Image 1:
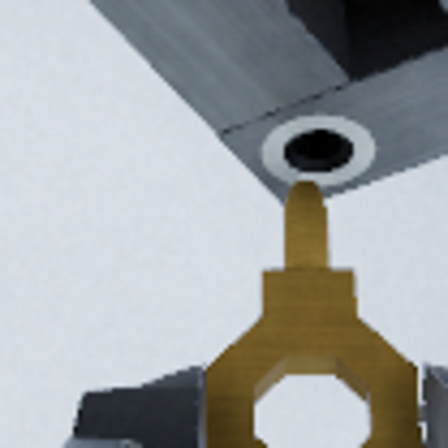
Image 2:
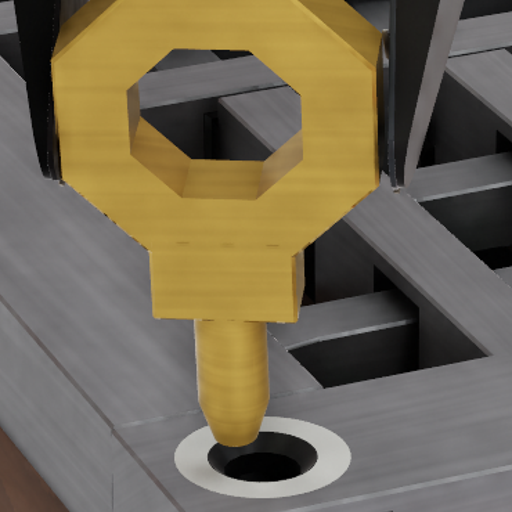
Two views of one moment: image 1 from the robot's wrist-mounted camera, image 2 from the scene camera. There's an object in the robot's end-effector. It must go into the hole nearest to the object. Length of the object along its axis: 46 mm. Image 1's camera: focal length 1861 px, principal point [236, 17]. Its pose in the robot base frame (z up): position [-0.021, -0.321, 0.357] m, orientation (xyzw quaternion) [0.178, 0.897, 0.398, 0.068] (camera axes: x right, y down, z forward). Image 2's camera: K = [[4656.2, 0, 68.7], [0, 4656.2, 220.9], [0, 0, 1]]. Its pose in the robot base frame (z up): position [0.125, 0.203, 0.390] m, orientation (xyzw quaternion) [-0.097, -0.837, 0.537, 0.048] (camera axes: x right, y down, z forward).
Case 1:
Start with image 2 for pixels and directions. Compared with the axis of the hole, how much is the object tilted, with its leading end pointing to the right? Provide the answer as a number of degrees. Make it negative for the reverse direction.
1.8
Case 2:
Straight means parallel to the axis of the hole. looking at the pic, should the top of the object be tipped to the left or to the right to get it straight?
right
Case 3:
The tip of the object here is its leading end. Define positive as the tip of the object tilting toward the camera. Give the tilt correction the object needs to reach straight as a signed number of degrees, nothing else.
7.6
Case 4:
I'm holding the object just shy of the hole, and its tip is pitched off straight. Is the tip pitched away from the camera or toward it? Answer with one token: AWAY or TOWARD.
AWAY
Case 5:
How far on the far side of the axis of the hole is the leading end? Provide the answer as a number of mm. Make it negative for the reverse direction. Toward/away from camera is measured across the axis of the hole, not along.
-2.6
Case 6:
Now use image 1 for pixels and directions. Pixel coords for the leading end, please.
[304, 185]
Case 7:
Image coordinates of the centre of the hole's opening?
[318, 151]
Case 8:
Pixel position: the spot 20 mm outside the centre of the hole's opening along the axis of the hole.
[326, 278]
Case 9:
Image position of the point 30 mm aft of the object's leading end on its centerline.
[311, 399]
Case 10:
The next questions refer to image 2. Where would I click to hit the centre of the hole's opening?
[262, 456]
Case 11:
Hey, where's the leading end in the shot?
[235, 436]
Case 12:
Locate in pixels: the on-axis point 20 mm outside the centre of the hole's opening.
[261, 243]
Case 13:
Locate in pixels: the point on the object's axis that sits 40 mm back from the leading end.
[215, 25]
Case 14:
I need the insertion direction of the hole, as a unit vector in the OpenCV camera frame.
[0.02, 0.91, 0.42]
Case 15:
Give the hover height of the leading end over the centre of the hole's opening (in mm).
3.3 mm
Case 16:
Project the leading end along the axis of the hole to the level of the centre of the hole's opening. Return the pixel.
[236, 471]
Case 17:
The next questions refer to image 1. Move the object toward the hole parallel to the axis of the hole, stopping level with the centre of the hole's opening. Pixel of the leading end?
[303, 165]
